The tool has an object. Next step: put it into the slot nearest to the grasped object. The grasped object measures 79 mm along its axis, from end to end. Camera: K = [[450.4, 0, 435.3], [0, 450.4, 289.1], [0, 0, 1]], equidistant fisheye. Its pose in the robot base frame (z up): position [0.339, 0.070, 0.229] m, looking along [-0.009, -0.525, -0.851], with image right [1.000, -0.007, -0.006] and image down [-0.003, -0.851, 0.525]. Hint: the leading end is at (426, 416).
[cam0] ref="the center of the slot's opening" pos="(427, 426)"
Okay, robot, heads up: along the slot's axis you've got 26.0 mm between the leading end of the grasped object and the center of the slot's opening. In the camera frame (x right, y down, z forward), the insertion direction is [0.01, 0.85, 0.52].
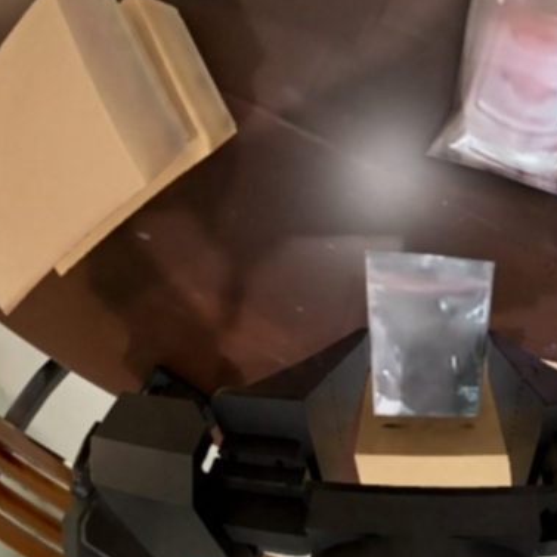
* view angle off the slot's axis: 41°
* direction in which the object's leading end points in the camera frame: [-0.01, 0.92, 0.40]
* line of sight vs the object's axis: 50°
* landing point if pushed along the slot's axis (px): (427, 451)
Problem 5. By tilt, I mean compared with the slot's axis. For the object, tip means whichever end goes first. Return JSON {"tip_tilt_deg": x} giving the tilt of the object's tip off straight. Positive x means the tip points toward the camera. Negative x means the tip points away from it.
{"tip_tilt_deg": 8}
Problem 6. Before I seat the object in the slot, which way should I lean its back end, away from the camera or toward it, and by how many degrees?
Toward the camera, by 8 degrees.
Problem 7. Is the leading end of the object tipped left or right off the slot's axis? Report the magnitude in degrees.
left, 1°
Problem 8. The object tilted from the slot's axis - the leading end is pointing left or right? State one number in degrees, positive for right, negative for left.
-1
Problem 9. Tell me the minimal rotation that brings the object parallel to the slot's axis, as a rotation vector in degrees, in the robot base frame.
[8, 0, 1]
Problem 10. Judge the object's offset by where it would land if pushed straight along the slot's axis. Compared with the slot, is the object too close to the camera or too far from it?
Too close
